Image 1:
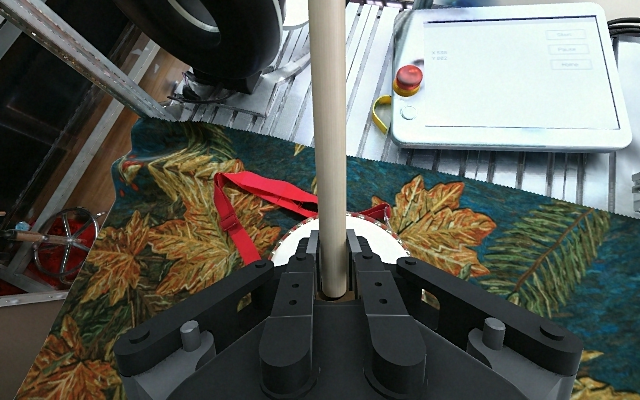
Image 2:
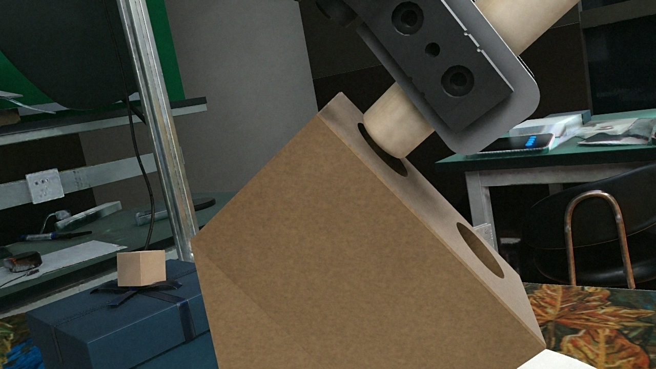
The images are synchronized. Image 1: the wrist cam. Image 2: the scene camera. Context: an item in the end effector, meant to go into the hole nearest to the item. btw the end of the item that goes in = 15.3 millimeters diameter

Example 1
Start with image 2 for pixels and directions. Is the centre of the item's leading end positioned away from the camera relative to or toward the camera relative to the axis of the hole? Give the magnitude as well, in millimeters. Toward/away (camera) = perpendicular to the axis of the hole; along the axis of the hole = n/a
2 mm toward
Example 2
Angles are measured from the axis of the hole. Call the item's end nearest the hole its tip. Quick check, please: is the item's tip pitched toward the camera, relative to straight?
No
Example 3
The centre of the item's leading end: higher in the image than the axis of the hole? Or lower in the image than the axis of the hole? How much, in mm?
2 mm higher
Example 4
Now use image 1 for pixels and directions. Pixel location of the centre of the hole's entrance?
(331, 290)
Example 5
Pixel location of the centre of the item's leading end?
(334, 290)
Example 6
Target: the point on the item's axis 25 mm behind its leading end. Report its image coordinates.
(333, 255)
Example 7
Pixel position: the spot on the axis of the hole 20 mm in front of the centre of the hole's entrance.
(327, 264)
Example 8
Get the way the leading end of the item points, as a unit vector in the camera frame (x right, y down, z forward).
[0.04, 0.95, 0.32]
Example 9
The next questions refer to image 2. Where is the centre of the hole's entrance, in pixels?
(382, 149)
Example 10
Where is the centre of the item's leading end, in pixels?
(381, 138)
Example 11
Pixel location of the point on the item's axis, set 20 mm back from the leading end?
(440, 82)
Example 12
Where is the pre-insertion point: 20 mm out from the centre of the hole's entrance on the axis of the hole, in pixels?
(442, 95)
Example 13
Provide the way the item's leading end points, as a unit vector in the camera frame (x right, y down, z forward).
[-0.66, 0.63, 0.40]
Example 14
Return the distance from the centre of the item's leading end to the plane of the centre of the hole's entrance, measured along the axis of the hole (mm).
2
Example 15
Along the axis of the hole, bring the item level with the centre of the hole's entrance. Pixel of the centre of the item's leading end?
(375, 143)
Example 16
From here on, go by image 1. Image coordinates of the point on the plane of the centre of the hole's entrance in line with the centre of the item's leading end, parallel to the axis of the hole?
(334, 293)
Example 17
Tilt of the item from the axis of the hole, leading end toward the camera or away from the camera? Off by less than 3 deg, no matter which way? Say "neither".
neither
